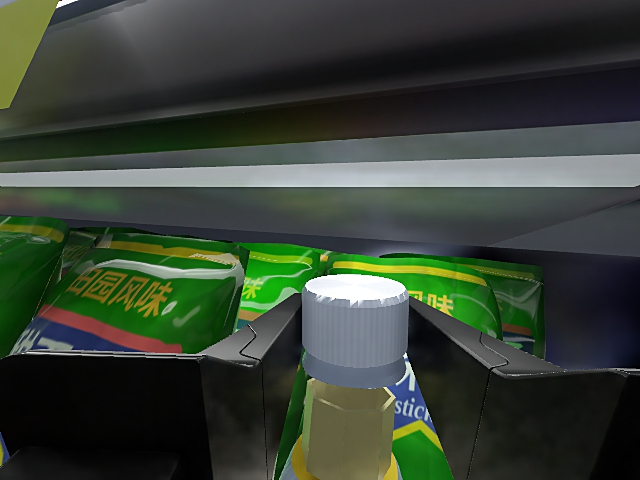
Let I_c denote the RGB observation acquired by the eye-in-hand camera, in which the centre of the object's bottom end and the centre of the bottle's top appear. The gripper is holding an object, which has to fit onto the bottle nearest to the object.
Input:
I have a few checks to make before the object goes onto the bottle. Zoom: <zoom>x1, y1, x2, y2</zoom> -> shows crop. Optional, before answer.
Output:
<zoom>220, 250, 420, 450</zoom>
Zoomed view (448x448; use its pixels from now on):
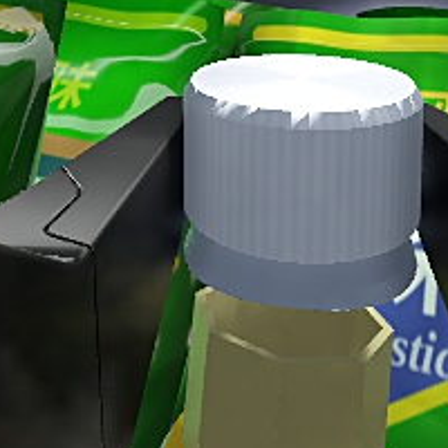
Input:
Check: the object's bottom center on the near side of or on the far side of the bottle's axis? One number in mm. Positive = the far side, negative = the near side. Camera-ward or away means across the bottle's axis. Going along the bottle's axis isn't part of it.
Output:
0
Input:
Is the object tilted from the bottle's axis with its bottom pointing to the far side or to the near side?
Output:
Far side
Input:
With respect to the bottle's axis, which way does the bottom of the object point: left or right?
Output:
Right
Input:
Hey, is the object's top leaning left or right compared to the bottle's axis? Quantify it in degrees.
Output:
4° left
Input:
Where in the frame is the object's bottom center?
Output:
(298, 239)
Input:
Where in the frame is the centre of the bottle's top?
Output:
(291, 311)
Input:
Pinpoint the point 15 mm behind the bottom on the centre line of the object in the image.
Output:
(299, 148)
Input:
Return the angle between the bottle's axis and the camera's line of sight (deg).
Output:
66
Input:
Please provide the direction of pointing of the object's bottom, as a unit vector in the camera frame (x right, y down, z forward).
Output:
[0.00, 1.00, 0.09]
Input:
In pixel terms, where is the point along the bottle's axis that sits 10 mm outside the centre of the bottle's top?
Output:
(296, 246)
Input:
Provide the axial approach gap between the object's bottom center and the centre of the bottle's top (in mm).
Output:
11
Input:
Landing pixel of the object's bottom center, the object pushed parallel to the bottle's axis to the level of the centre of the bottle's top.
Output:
(292, 310)
